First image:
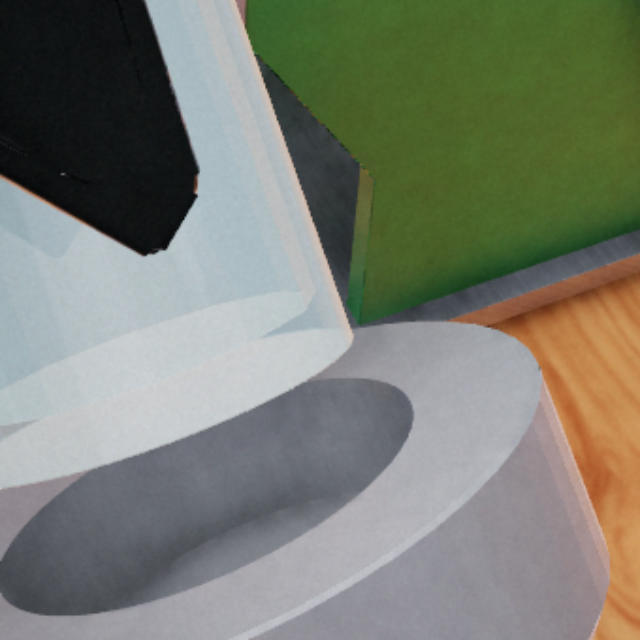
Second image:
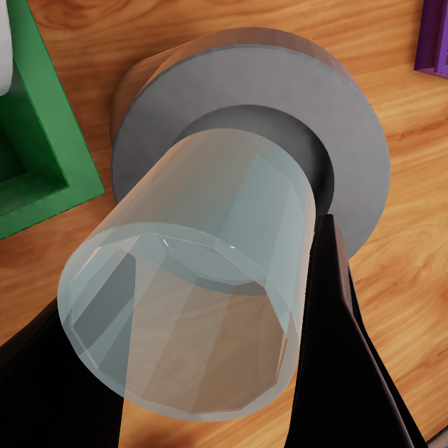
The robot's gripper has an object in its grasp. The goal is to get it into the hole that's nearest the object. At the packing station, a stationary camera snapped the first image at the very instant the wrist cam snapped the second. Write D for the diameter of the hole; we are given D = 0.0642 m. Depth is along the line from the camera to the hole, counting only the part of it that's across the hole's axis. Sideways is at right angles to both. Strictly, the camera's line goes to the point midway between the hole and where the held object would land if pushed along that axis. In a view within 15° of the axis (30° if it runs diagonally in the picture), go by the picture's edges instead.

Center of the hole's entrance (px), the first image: (207, 487)
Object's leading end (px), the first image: (159, 404)
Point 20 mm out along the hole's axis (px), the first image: (153, 368)
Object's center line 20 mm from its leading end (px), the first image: (112, 277)
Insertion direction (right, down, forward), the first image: [0.32, 0.89, 0.33]
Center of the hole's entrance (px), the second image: (246, 188)
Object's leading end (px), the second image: (229, 210)
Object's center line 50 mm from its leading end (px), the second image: (190, 294)
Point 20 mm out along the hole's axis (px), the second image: (244, 216)
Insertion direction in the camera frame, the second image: [0.10, -0.52, 0.85]
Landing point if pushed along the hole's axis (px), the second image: (231, 193)
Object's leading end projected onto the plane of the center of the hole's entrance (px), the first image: (193, 478)
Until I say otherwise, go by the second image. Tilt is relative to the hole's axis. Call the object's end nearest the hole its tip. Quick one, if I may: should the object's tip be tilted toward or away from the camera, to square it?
Toward
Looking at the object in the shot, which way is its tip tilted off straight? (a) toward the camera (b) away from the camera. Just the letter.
b
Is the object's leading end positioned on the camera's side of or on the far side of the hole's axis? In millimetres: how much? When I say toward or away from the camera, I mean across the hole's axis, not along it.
Far side, 2 mm
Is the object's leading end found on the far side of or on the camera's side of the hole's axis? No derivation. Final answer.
Far side
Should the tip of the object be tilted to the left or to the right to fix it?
The tip should be tilted to the left.
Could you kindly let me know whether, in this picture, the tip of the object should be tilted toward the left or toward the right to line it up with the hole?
The tip should be tilted toward the left.
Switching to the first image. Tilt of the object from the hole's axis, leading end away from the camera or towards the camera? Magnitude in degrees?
Towards, 8°
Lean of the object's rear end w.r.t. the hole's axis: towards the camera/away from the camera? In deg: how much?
Away, 8°
